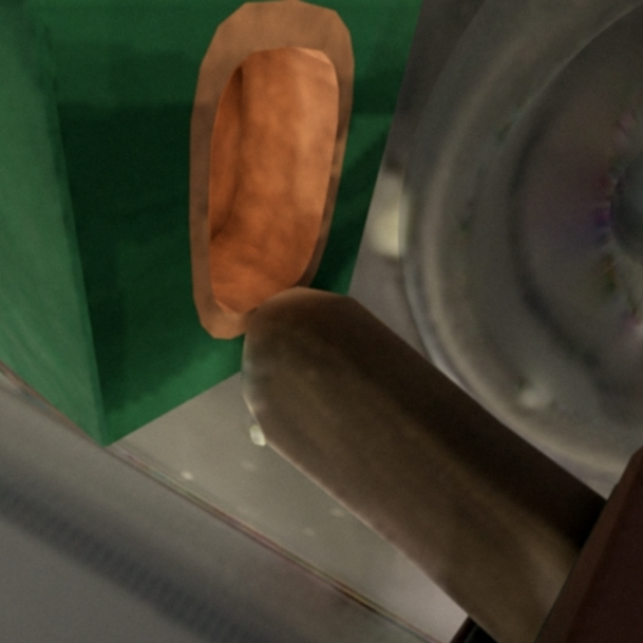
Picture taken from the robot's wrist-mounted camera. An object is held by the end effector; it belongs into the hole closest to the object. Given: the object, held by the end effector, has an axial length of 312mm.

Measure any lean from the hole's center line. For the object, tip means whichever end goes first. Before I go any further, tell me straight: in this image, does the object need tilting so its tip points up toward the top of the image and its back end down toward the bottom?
No

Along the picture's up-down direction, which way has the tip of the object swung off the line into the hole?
Upward

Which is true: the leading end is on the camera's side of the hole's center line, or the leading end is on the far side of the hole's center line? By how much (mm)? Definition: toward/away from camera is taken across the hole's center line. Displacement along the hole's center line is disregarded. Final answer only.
far side, 13.8 mm

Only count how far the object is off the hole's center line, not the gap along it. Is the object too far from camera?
Yes

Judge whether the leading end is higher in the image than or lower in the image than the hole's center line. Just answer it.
lower
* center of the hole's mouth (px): (275, 197)
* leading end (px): (268, 340)
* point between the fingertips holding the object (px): (622, 598)
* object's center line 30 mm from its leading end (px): (434, 478)
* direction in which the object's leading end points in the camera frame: [-0.75, -0.61, 0.26]
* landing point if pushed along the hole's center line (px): (266, 339)
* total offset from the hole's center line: 20.7 mm
